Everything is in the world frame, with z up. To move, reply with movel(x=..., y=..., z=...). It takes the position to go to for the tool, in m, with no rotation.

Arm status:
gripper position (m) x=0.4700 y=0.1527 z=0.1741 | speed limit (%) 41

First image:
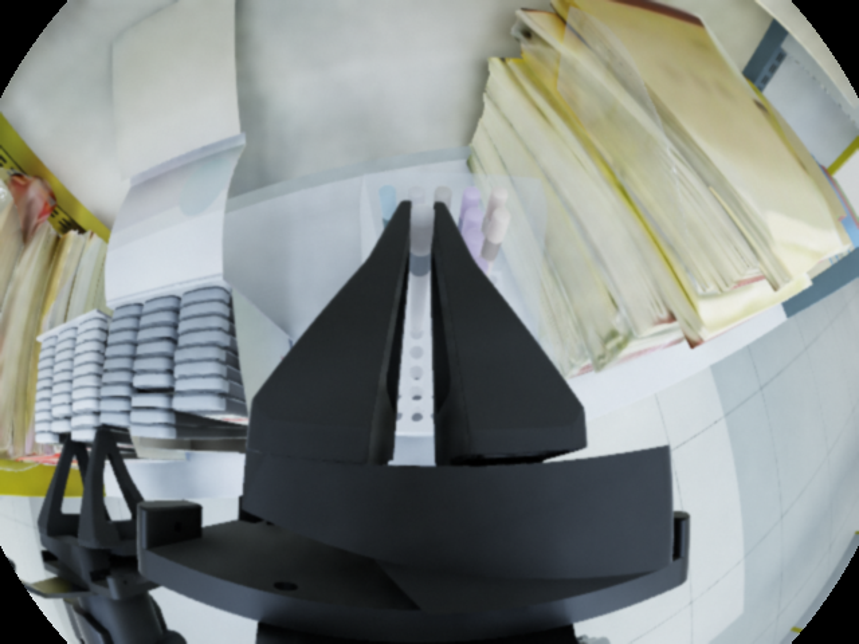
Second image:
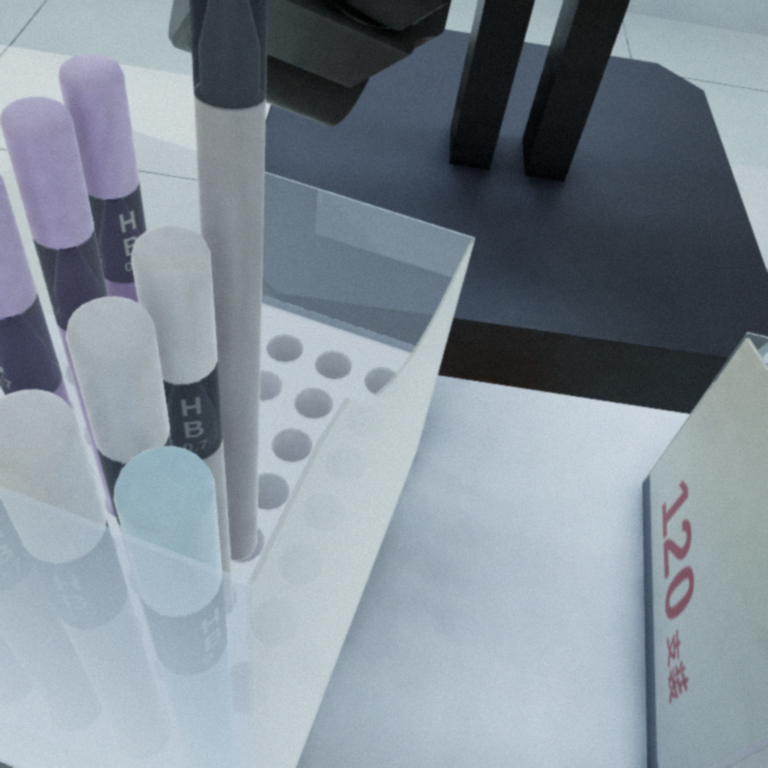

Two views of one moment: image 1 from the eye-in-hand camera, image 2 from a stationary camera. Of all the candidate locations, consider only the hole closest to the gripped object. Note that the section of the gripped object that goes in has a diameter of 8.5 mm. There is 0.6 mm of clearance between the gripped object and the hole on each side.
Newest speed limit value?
41%

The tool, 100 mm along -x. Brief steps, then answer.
Now at x=0.4700 y=0.1527 z=0.1741
Move by x=-0.1000 y=0.0000 z=0.0000
x: 0.4700 - 0.1000 = 0.3700
y: 0.1527 + 0.0000 = 0.1527
z: 0.1741 + 0.0000 = 0.1741
=> movel(x=0.3700, y=0.1527, z=0.1741)
